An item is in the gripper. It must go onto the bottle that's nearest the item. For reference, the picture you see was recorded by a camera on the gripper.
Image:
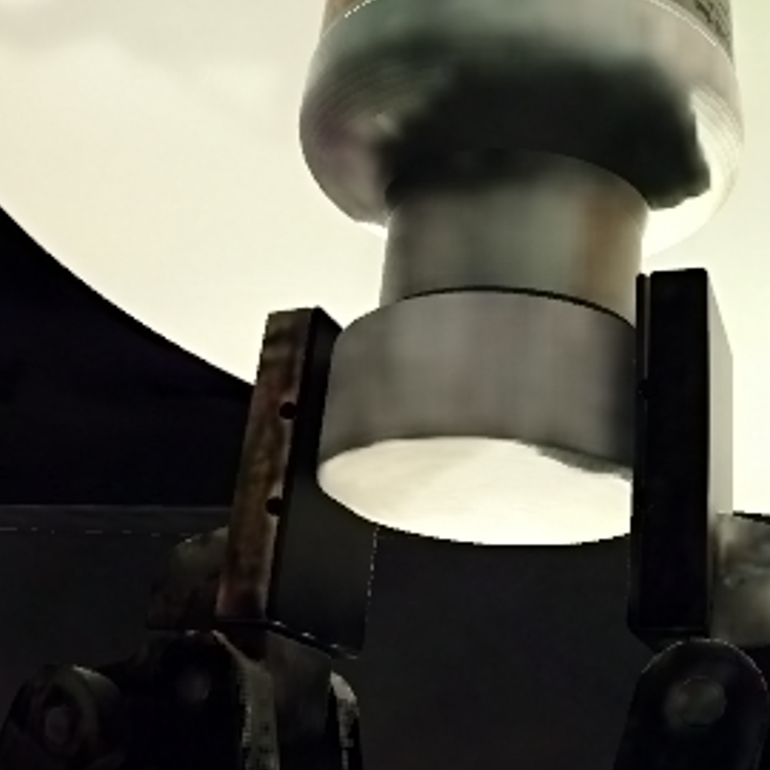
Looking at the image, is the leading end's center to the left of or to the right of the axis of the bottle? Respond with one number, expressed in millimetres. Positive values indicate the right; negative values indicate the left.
-0.4
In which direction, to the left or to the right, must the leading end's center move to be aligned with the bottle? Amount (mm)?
right, 0.4 mm
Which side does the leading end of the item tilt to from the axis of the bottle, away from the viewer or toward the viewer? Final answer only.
away
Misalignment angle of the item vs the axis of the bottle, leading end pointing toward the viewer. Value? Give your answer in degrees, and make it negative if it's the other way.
-6
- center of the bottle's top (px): (507, 336)
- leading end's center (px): (501, 373)
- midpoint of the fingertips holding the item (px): (500, 321)
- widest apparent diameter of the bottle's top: 262 px
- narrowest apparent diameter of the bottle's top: 88 px
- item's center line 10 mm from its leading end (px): (495, 454)
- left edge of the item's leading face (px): (333, 361)
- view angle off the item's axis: 66°
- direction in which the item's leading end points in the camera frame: [0.08, -0.93, 0.37]
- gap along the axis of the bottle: 4.5 mm
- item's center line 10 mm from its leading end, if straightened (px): (494, 457)
